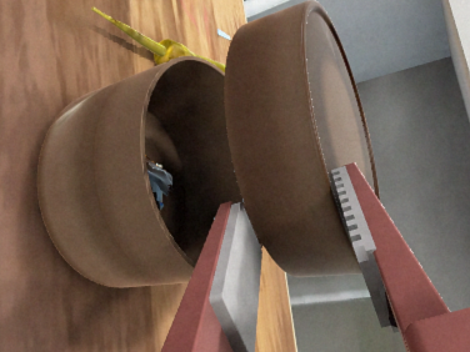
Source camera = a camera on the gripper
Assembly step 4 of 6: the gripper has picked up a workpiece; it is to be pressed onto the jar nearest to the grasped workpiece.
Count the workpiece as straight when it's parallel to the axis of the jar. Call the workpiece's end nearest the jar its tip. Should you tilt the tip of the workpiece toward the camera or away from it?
away

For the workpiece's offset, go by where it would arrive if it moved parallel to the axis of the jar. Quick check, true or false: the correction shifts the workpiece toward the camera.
False

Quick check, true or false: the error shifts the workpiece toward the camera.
True

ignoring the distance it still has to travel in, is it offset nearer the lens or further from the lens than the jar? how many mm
nearer the lens, 6 mm
